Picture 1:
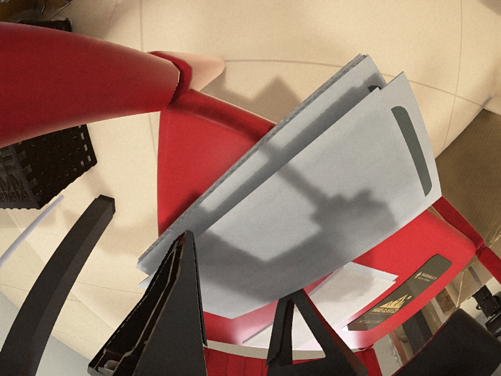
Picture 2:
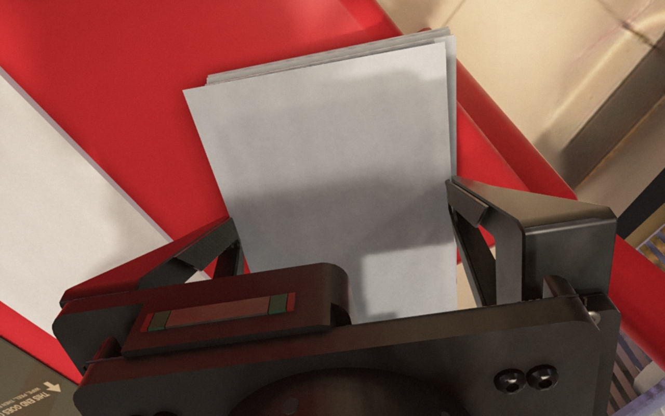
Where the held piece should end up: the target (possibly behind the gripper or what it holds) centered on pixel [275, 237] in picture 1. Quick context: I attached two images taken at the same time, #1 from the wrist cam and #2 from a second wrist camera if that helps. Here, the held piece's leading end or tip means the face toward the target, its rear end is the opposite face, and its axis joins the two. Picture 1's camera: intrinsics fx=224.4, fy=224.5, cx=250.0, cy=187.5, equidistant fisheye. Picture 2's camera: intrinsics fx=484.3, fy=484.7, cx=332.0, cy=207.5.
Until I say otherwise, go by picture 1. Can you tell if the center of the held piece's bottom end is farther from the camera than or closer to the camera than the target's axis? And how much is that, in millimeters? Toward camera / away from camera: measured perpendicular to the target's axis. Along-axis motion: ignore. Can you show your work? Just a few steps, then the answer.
Picture 1: leading end at (286, 252), target at (275, 237)
Picture 2: leading end at (352, 274), target at (362, 254)
Let g be the gap along the axis, d the offset away from picture 1's camera, and s the offset to the right in picture 1
s ≈ 4.4 mm
In picture 1 it looks 9.2 mm out along the axis: 0.7 g + 0.71 d - 0.02 s = 9.2
In picture 2 it looks 6.8 mm out along the axis: 0.69 g - 0.42 d + 0.59 s = 6.8
Solving: g = 8.8 mm, d = 4.4 mm
Answer: 4.4 mm farther

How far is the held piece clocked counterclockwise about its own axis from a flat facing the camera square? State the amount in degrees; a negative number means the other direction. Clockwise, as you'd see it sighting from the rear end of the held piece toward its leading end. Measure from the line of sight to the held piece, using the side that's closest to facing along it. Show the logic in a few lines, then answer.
Across its leading end, its midline runs from (189, 304) to (430, 147)
Square to the camera, that would run from (141, 275) to (427, 209)
So it's rolled about 30° counterclockwise
Answer: +30

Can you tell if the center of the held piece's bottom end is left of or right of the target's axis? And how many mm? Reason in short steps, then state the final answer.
Leading end at (286, 252), target at (275, 237)
Gap along the axis ≈ 8.8 mm
Pushed straight on, it lands at (284, 241)
Its miss has a component of 8.2 px right
Scale that way ≈ 1.85 px/mm
Offset = 8.2 / 1.85 = 4.4 mm
Answer: 4.4 mm right

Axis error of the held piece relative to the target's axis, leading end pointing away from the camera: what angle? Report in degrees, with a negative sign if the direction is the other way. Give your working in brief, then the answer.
If it were straight, the held piece would be seen about 49° from end-on
It's seen about 56° from end-on
Its rear end leans 56 - 49 = 7° farther from the camera, so its leading end points closer to the camera
Answer: -7

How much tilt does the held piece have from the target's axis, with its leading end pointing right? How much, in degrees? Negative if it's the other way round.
-1
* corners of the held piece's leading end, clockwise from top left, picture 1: (138, 283), (402, 70), (441, 195), (231, 317)
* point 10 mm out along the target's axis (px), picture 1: (277, 250)
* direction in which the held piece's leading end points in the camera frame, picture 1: [-0.07, -0.61, 0.79]
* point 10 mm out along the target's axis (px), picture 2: (366, 270)
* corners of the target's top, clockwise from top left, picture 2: (202, 87), (458, 35), (458, 355), (305, 386)
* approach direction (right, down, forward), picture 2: [-0.12, -0.59, 0.80]
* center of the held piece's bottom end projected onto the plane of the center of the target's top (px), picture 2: (349, 260)

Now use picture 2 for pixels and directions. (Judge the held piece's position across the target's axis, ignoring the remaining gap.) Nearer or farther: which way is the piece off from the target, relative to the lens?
Farther
